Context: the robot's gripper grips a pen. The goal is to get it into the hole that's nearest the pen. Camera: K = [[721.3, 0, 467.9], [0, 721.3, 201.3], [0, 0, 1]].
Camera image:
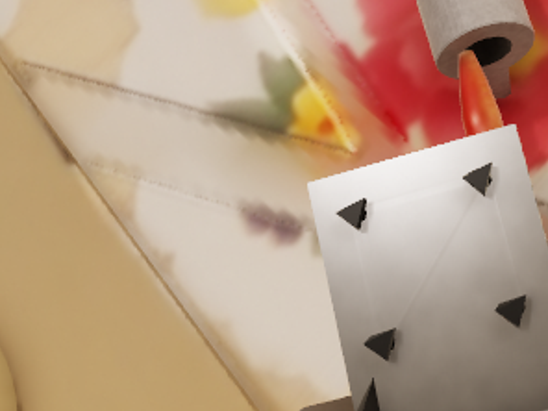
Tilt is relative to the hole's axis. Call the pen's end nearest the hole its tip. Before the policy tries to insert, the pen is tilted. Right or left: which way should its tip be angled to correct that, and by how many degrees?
Left, 3.7 degrees
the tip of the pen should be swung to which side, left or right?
left
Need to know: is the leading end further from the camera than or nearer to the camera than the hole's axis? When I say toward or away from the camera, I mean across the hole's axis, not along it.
nearer
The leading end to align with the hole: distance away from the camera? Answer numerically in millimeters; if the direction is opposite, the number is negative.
5.2
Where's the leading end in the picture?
(466, 54)
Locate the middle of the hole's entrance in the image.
(486, 52)
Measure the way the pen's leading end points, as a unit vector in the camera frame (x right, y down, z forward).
[-0.22, -0.94, 0.27]
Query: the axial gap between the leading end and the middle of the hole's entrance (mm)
1.3
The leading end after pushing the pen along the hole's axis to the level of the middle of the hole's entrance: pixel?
(464, 50)
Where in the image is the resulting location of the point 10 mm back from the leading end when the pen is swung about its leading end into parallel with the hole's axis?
(476, 85)
